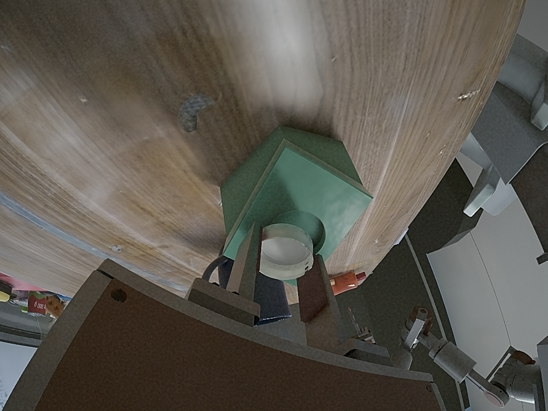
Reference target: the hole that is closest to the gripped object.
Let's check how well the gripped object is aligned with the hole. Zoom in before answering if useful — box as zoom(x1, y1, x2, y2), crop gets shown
zoom(190, 150, 360, 320)
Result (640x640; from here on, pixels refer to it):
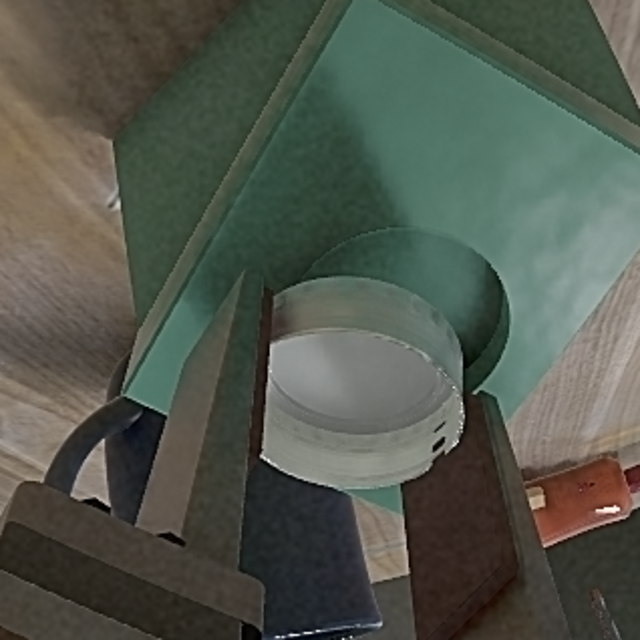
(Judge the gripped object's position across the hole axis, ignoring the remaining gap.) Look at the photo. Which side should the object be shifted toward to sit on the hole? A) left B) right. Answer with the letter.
B
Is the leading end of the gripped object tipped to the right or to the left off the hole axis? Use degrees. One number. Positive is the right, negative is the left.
8
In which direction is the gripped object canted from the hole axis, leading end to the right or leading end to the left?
right
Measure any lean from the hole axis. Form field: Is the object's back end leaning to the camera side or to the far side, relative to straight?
The back end leans 11° to the far side.
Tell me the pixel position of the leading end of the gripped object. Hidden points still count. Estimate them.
(352,358)
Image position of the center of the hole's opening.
(398,329)
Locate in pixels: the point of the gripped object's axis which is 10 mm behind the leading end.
(347,400)
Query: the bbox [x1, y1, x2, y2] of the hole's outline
[285, 227, 509, 420]
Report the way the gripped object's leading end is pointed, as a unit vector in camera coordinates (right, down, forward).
[0.12, -0.59, 0.80]
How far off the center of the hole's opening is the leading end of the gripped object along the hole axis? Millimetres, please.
9 mm
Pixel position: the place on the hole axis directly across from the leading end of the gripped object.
(402,355)
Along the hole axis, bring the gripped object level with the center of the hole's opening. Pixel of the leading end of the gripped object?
(351,331)
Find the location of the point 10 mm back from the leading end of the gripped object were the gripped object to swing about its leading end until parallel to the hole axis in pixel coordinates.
(355,391)
